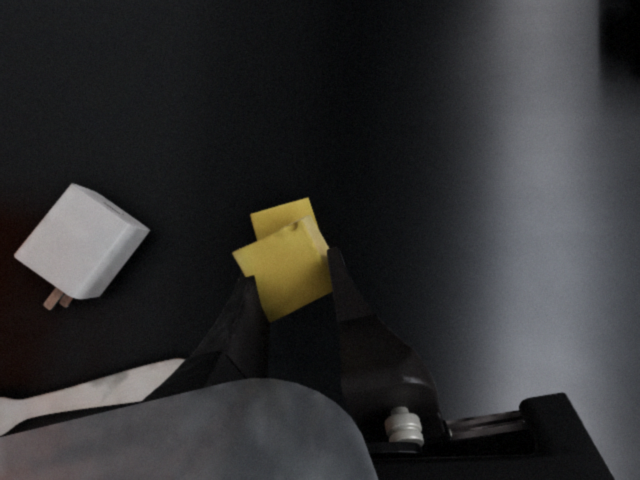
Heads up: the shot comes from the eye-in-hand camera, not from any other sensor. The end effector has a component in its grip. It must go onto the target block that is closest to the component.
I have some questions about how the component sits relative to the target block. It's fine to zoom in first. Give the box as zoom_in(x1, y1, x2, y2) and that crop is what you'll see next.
zoom_in(200, 150, 400, 350)
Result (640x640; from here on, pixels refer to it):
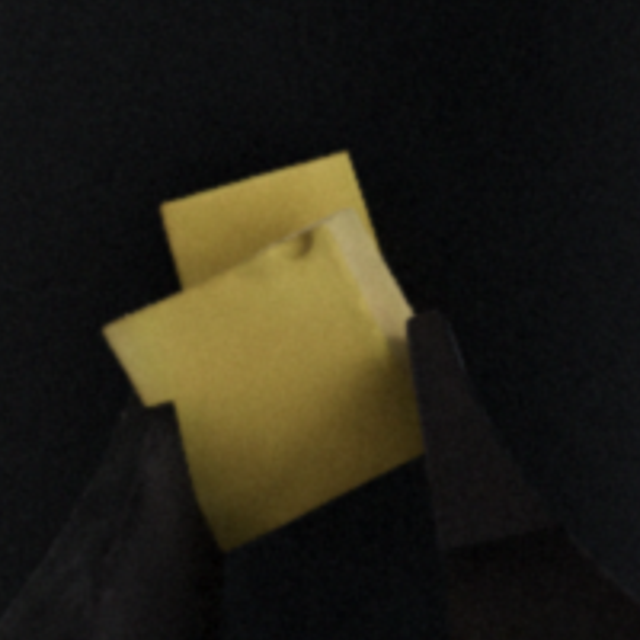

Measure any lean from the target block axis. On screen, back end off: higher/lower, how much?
Lower, 12°

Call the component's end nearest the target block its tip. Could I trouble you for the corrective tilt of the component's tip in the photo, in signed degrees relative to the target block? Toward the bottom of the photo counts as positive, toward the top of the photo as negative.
+12°
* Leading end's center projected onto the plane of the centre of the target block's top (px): (315, 347)

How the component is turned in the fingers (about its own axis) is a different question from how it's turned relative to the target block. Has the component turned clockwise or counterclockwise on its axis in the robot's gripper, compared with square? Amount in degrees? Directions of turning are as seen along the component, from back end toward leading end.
Counterclockwise, 14°
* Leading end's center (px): (314, 345)
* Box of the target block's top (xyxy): [157, 149, 404, 394]
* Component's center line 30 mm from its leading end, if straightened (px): (309, 337)
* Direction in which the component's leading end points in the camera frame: [0.11, -0.12, 0.99]
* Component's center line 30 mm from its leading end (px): (277, 384)

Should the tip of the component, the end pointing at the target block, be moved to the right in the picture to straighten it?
No

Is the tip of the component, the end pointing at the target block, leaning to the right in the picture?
Yes

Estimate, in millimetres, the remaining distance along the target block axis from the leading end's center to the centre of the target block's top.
Unclear from nearly end-on: roughly 2 to 22 mm. A side view would help.

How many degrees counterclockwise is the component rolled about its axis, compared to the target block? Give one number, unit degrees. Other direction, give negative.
12

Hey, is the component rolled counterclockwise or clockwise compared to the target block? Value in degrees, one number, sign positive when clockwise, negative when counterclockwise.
-12

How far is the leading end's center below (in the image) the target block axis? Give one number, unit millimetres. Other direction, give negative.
13
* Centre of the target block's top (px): (280, 270)
